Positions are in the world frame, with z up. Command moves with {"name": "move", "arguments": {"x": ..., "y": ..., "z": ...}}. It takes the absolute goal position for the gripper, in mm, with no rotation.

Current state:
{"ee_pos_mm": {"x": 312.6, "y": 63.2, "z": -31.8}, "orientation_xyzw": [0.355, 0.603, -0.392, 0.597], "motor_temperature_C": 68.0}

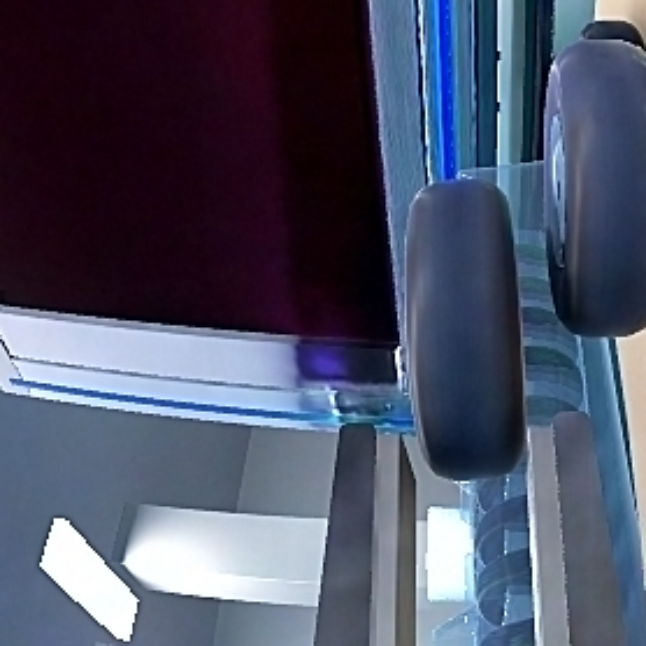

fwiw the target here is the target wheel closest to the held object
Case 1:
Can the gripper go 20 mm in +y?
{"name": "move", "arguments": {"x": 312.6, "y": 83.2, "z": -31.8}}
